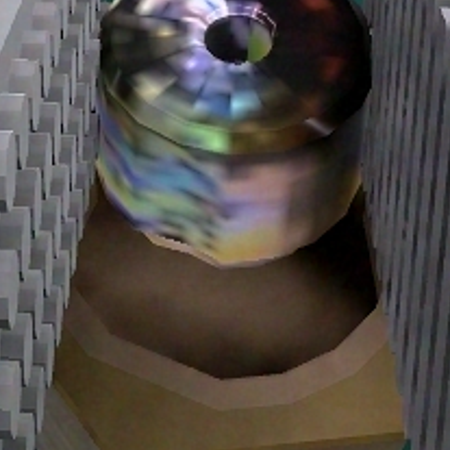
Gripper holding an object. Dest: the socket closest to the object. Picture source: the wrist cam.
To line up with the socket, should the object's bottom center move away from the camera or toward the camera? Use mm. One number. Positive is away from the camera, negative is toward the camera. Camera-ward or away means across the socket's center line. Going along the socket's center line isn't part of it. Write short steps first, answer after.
Bottom at (225, 197), socket at (229, 221)
Gap along the axis ≈ 2.6 mm
Pushed straight in, it lands at (224, 213)
Its miss has a component of 8.0 px away from the camera
Scale that way ≈ 11.87 px/mm
Offset = 8.0 / 11.87 = 0.7 mm
Answer: -0.7

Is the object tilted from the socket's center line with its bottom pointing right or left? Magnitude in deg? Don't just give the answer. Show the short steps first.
Bottom at (225, 197)
10 mm back along its center line: (232, 106)
If it were straight, that would be at (229, 129)
The difference has a component of 1.5 px right
At about 14.57 px/mm, that's 1.5 / 14.57 = 0.1 mm
Its tail end leans asin(0.1 / 10) = 1° that way, so its bottom points left
Answer: 1 degree left

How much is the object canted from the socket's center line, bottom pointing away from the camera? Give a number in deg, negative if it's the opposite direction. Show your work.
Bottom at (225, 197)
10 mm back along its center line: (232, 106)
If it were straight, that would be at (229, 129)
The difference has a component of 24.8 px away from the camera
At about 12.56 px/mm, that's 24.8 / 12.56 = 2.0 mm
Its tail end leans asin(2.0 / 10) = 12° that way, so its bottom points toward the camera
Answer: -12
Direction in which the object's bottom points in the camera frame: [-0.02, 0.65, 0.76]
